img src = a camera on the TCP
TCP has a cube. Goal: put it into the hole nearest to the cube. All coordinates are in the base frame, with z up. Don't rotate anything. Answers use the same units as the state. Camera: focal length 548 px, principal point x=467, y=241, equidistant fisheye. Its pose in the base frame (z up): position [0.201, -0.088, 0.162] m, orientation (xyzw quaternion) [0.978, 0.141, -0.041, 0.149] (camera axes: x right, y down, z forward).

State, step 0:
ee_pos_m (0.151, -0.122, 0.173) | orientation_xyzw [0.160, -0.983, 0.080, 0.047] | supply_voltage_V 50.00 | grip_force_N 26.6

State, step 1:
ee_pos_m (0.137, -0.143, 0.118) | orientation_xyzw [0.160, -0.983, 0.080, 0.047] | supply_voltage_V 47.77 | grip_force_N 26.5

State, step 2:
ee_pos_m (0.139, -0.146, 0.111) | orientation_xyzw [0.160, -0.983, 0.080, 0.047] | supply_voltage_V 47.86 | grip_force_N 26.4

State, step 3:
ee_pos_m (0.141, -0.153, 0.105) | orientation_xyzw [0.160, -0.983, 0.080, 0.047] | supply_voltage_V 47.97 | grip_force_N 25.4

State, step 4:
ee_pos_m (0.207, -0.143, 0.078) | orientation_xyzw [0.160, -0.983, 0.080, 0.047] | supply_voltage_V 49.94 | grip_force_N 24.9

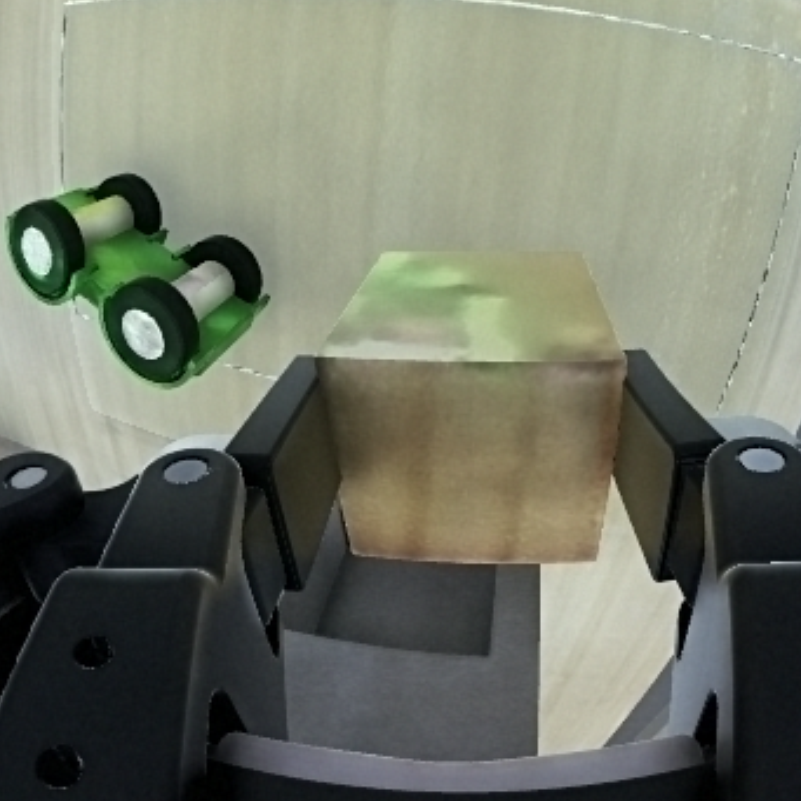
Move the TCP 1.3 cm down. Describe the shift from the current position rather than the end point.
(0.000, 0.000, -0.013)

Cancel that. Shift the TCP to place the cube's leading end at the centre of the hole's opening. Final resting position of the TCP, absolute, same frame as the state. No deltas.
(0.195, -0.171, 0.085)

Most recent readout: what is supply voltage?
49.94 V
